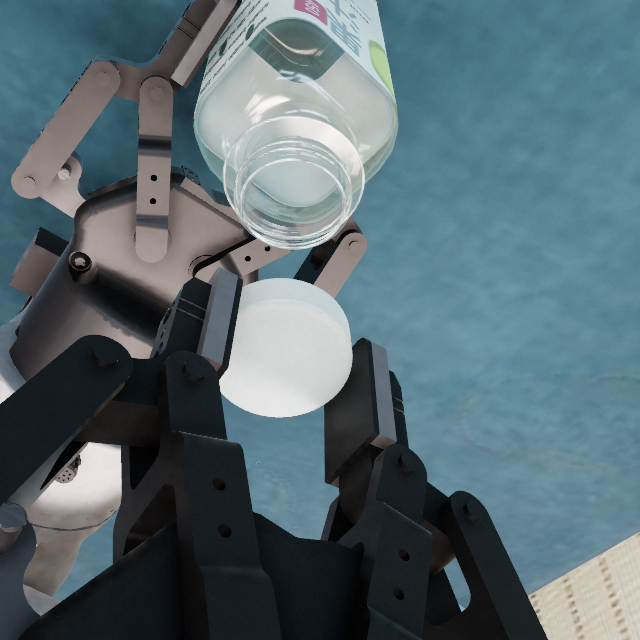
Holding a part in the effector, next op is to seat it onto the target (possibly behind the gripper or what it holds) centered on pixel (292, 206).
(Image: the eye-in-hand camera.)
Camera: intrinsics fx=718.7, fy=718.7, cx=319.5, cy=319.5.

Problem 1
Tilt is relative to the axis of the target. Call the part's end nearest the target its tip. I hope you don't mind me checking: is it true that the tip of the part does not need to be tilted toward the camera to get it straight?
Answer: No
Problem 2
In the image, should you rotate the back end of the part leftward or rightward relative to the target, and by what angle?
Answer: Leftward, 2°
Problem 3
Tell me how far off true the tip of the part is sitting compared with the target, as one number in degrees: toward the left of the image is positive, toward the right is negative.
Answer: 2°
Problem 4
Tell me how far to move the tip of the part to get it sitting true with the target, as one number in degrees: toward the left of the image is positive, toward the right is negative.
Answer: -2°
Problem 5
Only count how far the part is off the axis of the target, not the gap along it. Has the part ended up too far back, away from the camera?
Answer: Yes
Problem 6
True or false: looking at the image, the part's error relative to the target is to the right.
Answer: False
